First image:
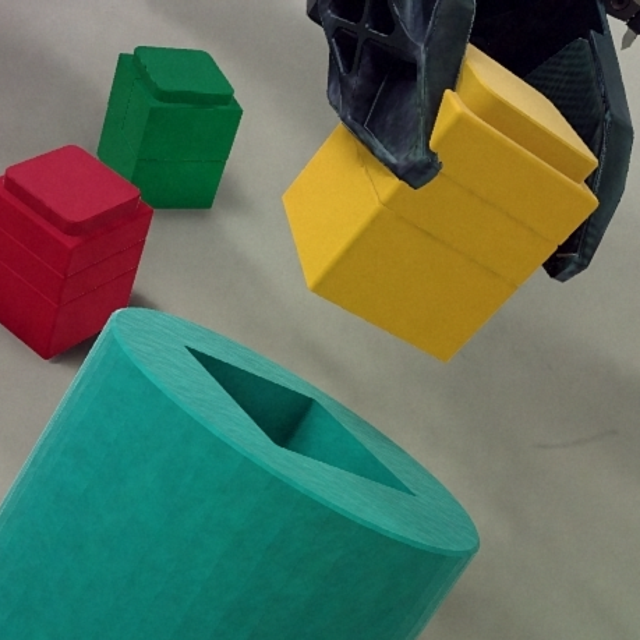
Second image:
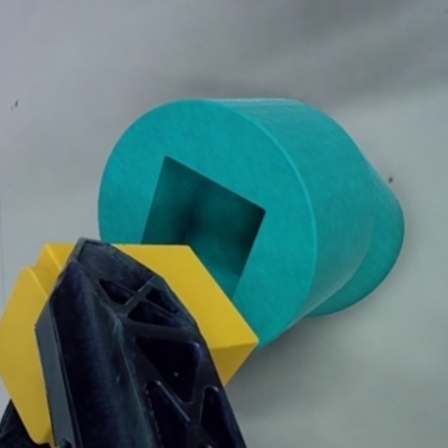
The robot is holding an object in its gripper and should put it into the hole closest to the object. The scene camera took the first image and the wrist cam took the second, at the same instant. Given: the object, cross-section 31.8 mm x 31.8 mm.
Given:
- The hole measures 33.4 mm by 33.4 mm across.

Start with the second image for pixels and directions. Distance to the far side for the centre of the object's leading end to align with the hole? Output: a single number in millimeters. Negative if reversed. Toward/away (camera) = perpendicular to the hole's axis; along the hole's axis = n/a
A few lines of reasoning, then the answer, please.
The second image: leading end at [190, 335], hole at [196, 237]
The first image: leading end at [361, 277], hole at [298, 419]
Let g be the gap along the axis, d the offset away from the second image's camera, and s the offset downward in the second image
s ≈ 22.7 mm
In the second image it looks 9.5 mm out along the axis: 0.57 g + 0.82 d - 0.1 s = 9.5
In the first image it looks 28.5 mm out along the axis: 0.98 g + 0.01 d + 0.21 s = 28.5
Solving: g = 24.2 mm, d = -2.5 mm
Final answer: 2.5

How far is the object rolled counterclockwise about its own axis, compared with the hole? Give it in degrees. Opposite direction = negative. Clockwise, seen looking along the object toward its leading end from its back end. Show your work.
Across its leading end, its midline runs from [159, 290] to [225, 385]
Matched to the hole, that would run from [154, 300] to [231, 374]
So it's rolled about 13° clockwise
Final answer: -13

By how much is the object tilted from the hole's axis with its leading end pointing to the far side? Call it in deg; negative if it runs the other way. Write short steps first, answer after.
If it were straight, the object would be seen about 39° from end-on
It's seen about 47° from end-on
Its back end leans 47 - 39 = 8° to the far side, so its leading end points to the near side
Final answer: -8
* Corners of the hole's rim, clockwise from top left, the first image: [182, 343], [315, 399], [418, 497], [275, 445]
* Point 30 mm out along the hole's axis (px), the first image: [394, 267]
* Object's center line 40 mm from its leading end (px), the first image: [509, 107]
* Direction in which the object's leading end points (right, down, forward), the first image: [-0.56, 0.69, 0.45]
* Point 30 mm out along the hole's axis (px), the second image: [128, 261]
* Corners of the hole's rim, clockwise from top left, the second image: [165, 154], [266, 210], [225, 315], [135, 260]
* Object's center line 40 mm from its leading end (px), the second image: [43, 355]
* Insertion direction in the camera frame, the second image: [0.47, -0.33, 0.82]
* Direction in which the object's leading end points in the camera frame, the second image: [0.67, -0.10, 0.74]
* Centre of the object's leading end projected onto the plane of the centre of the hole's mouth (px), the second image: [238, 307]
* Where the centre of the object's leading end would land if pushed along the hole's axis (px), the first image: [293, 386]
